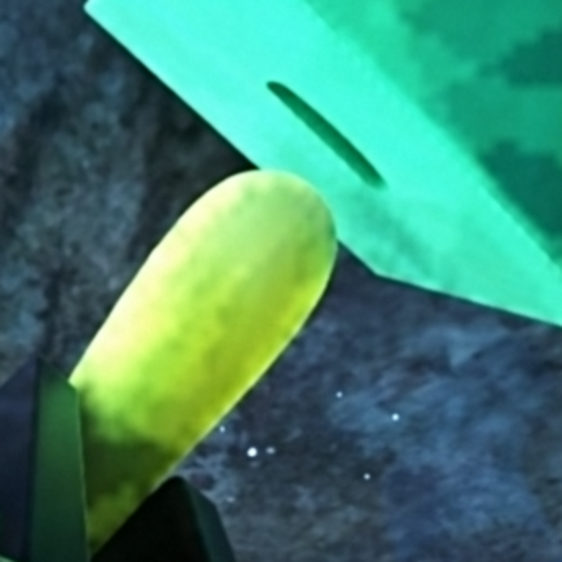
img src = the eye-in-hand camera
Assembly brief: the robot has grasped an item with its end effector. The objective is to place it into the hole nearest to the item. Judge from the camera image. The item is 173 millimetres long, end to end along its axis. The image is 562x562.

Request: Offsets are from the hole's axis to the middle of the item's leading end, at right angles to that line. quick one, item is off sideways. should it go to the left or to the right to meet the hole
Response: to the left

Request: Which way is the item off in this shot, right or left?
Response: It's off to the right.

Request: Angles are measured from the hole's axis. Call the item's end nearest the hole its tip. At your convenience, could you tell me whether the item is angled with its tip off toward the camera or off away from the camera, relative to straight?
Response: Away

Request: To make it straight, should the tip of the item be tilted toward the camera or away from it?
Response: The tip should be tilted 6° toward the camera.

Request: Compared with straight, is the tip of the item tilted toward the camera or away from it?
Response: The tip is tilted 6° away from the camera.
